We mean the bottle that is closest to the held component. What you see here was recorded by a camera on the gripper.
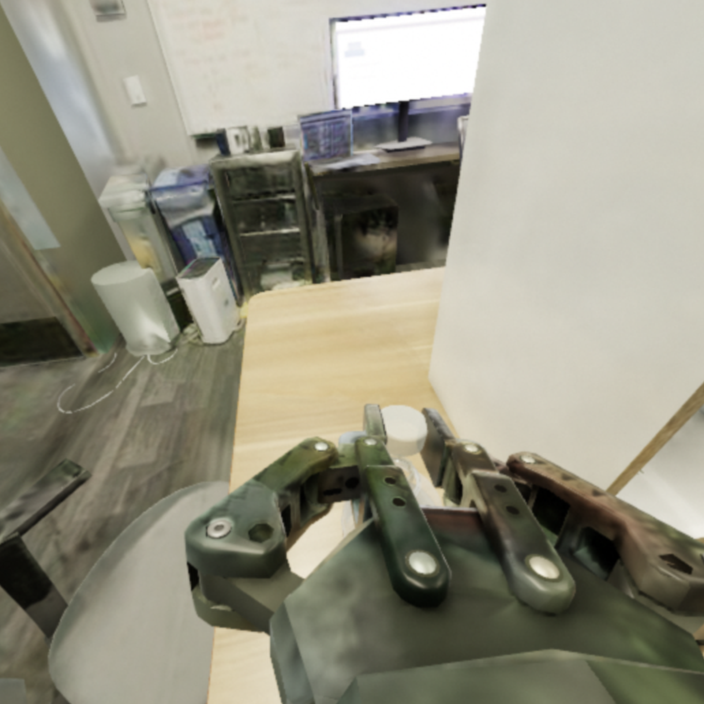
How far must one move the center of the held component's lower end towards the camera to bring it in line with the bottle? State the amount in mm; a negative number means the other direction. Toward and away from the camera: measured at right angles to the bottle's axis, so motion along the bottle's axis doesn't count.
0.8
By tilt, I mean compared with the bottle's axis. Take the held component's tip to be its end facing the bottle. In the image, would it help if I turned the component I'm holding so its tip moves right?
Yes
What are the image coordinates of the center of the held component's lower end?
(398, 437)
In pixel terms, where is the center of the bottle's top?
(395, 467)
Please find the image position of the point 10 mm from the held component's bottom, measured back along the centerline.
(402, 422)
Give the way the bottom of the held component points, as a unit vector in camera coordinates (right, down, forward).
[-0.04, 0.78, 0.62]
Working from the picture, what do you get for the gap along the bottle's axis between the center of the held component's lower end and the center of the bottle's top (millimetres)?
25.4 mm
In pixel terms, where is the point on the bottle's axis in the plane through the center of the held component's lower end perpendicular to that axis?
(398, 438)
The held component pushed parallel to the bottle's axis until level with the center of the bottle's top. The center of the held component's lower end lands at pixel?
(396, 466)
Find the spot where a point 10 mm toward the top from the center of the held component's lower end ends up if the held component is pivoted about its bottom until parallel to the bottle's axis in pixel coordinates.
(400, 423)
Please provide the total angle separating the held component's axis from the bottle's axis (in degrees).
8 degrees
